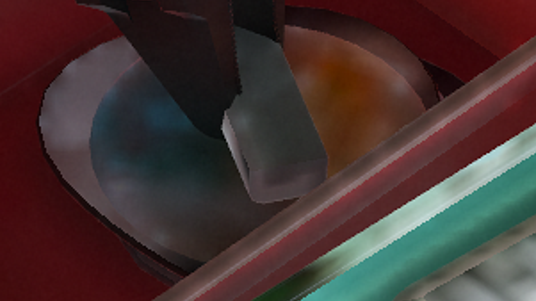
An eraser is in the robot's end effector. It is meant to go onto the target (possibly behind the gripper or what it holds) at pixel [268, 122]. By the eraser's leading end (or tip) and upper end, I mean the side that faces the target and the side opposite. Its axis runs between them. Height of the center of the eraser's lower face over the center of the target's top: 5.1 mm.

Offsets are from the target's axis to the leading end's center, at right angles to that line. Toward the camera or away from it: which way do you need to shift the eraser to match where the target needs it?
Away
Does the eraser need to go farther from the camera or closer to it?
Farther from the camera, by 5.7 mm.
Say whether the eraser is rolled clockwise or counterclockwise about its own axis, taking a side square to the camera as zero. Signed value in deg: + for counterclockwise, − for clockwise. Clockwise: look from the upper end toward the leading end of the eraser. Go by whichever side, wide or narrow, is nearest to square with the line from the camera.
19
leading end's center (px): (257, 124)
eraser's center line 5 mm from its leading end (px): (258, 101)
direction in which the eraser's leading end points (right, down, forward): [-0.03, 0.72, 0.69]
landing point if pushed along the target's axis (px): (256, 147)
